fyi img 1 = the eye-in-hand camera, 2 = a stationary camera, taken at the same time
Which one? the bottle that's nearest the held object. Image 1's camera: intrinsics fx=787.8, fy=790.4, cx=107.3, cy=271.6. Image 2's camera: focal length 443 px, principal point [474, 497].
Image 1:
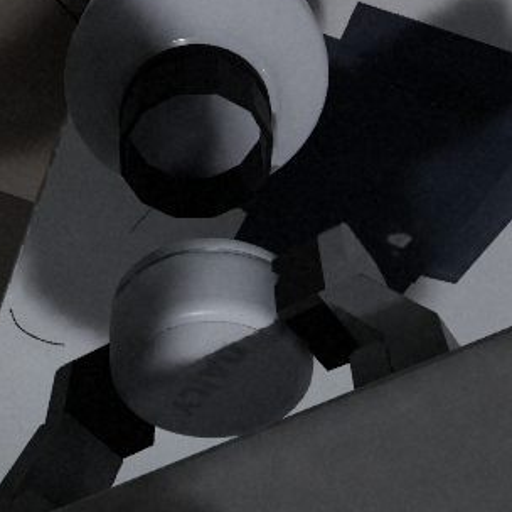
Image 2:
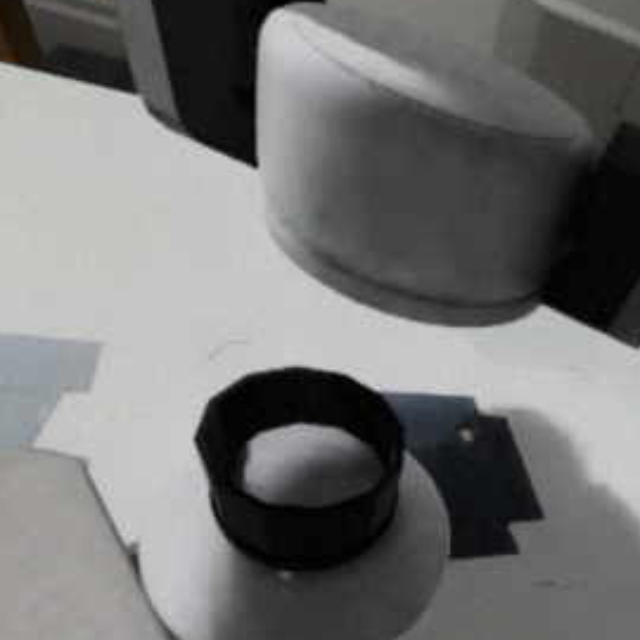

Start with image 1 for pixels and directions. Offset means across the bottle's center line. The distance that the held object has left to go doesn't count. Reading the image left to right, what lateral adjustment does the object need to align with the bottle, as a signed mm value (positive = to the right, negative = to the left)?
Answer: -2.1 mm

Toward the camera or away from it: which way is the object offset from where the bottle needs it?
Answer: Away

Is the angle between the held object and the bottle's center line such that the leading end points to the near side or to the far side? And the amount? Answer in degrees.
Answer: 0°
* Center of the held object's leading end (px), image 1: [208, 312]
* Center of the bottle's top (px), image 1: [195, 157]
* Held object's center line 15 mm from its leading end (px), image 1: [210, 366]
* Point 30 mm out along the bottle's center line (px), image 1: [196, 242]
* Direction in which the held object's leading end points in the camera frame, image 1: [0.07, -0.66, 0.75]
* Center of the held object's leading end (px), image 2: [417, 241]
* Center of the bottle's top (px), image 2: [308, 432]
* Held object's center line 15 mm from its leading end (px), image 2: [440, 112]
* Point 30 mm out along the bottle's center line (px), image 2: [303, 266]
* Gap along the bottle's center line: 30.9 mm
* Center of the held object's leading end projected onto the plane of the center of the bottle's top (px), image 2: [390, 399]
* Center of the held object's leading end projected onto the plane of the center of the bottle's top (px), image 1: [205, 221]
